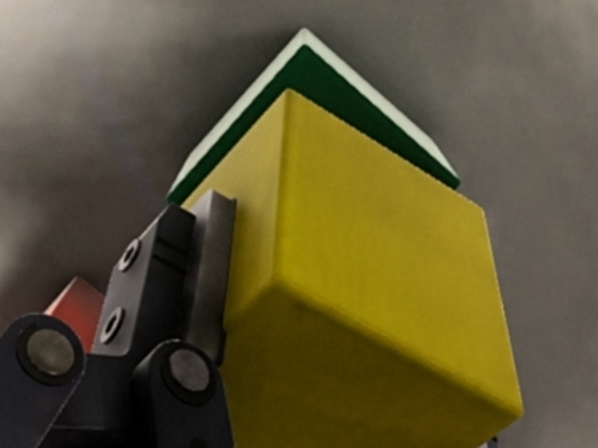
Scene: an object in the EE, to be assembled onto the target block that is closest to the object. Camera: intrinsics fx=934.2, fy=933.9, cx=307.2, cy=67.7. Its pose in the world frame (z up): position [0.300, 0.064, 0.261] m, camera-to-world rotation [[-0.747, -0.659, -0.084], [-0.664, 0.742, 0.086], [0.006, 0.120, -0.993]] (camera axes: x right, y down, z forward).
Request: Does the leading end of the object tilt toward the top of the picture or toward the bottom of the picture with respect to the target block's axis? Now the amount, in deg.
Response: up, 26°

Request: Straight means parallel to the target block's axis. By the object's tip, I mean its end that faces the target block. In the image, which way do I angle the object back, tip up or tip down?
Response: Tip down

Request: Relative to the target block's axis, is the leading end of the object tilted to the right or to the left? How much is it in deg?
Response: right, 1°

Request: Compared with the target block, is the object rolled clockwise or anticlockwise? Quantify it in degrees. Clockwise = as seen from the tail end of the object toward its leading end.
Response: anticlockwise, 5°

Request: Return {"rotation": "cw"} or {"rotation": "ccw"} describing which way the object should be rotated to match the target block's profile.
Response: {"rotation": "cw"}
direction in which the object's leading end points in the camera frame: [0.02, -0.55, 0.84]

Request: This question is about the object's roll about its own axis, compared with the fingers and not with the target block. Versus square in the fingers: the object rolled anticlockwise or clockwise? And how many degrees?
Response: 0°
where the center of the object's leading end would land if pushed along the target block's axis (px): (312, 193)
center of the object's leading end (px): (314, 223)

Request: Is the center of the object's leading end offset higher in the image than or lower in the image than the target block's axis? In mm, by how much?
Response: lower, 0.3 mm
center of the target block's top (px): (313, 191)
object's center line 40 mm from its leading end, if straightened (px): (317, 293)

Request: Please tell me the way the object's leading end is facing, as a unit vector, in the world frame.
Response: [0.27, -0.35, -0.90]

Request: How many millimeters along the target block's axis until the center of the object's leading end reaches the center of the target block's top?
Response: Can't tell exactly from nearly end-on: roughly 15 to 38 mm. A side view would help.
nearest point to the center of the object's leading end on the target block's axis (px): (314, 222)

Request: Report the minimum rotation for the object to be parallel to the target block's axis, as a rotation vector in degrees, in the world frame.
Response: [21, 16, 0]

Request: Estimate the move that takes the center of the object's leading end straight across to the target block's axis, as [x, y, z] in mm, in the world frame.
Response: [0.2, -0.3, 0.0]
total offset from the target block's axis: 0.4 mm
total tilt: 26°
